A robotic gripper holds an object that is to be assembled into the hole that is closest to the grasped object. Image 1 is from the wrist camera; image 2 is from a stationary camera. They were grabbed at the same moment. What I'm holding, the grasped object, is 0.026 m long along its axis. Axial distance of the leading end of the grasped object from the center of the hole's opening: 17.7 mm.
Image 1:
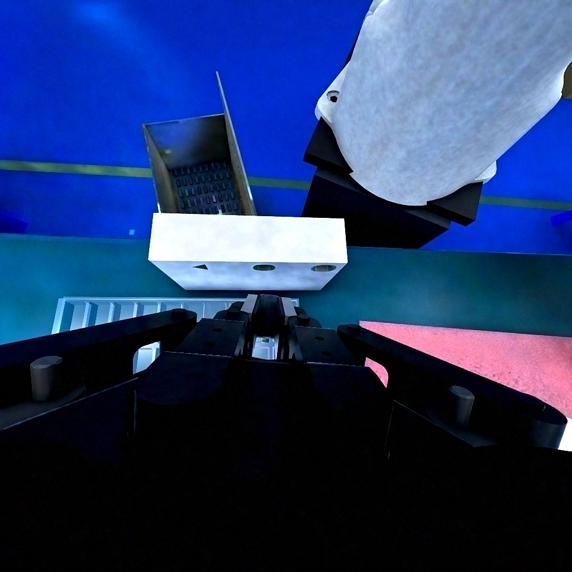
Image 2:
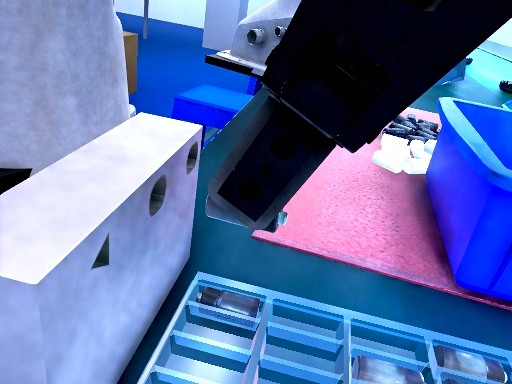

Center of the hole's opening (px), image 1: x=264, y=267
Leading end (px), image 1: x=269, y=296
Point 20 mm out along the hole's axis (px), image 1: x=264, y=300
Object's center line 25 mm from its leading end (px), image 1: x=265, y=340
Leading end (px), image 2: x=211, y=199
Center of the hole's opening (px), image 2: x=158, y=195
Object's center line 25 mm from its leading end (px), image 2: x=282, y=218
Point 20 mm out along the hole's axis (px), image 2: x=215, y=208
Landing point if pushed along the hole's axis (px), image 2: x=161, y=187
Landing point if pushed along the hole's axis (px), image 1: x=269, y=267

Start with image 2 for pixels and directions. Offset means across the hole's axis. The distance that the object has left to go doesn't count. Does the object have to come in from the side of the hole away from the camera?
Yes

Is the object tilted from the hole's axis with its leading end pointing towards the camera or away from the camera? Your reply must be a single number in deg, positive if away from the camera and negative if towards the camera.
5

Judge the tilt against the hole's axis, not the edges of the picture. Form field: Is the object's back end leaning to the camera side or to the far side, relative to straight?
The back end leans 5° to the camera side.

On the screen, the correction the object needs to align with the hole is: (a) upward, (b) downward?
(b) downward

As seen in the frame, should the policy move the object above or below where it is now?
Below

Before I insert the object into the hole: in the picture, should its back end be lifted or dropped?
Lifted

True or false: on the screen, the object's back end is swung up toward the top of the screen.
False
